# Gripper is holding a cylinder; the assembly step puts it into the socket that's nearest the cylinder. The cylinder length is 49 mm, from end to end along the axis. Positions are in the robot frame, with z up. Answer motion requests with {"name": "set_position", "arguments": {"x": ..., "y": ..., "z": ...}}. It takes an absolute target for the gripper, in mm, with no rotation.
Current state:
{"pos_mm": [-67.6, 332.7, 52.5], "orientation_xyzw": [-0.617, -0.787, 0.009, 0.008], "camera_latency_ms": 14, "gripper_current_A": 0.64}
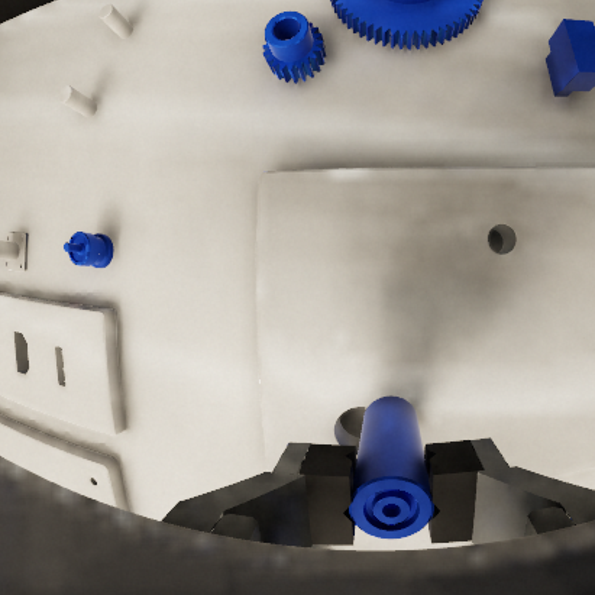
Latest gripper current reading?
0.64 A

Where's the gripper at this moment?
[-67.6, 332.7, 52.5]
